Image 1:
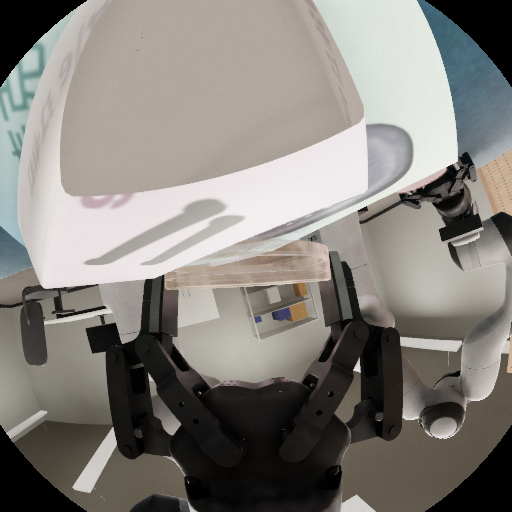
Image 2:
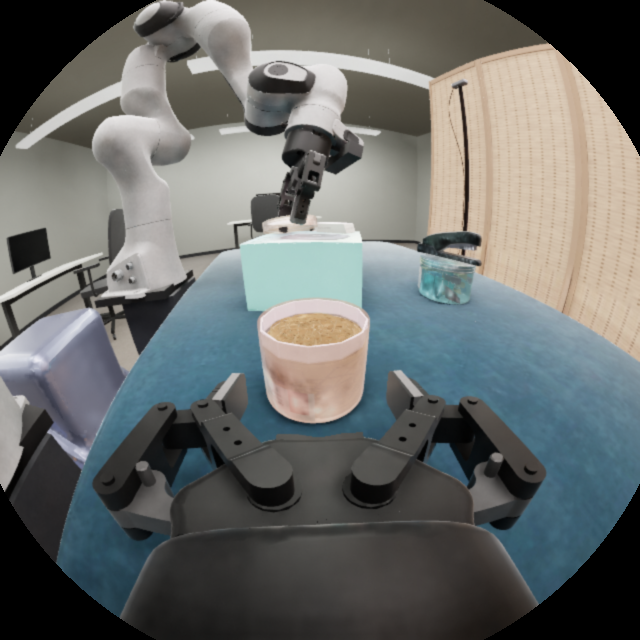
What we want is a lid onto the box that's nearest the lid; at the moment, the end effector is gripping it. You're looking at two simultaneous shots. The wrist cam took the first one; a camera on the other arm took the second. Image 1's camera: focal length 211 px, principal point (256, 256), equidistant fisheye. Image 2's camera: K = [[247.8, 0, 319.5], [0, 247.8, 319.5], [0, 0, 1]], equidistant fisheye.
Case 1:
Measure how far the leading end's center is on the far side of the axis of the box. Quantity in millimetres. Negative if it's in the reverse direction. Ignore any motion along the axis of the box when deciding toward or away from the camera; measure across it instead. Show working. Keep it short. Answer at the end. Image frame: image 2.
Image 2: leading end at (290, 229), box at (308, 234)
Image 1: leading end at (246, 257), box at (240, 221)
Let g be the gap along the axis, d the offset away from image 2's camera, and s the offset to the right in image 2
s ≈ -28.0 mm
In image 2 it looks 9.3 mm out along the axis: 1.0 g + 0.1 d = 9.3
In image 1 it looks -1.8 mm across the axis (right is positive): -0.93 d + 0.37 s = -1.8
Solving: g = 10.2 mm, d = -9.2 mm
Answer: -9.2
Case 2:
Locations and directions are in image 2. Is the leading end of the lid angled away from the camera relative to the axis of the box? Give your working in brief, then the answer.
If it were straight, the lid would be seen about 86° from end-on
It's seen about 97° from end-on
Its back end leans 97 - 86 = 11° away from the camera, so its leading end points toward the camera
Answer: No
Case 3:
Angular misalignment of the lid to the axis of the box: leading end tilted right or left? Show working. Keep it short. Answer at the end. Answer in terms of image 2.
Leading end at (290, 229)
10 mm back along its center line: (289, 223)
If it were straight, that would be at (290, 223)
The difference has a component of 0.5 px left
At about 0.66 px/mm, that's 0.5 / 0.66 = 0.8 mm
Its back end leans asin(0.8 / 10) = 5° that way, so its leading end points right
Answer: Right
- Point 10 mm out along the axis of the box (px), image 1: (246, 245)
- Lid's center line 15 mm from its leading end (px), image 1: (248, 286)
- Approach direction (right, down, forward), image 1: [-0.27, -0.95, 0.14]
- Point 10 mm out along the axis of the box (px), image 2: (308, 228)
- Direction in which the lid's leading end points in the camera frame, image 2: [0.11, 0.96, 0.25]
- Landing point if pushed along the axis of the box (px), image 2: (290, 236)
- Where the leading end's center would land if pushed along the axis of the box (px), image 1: (241, 238)
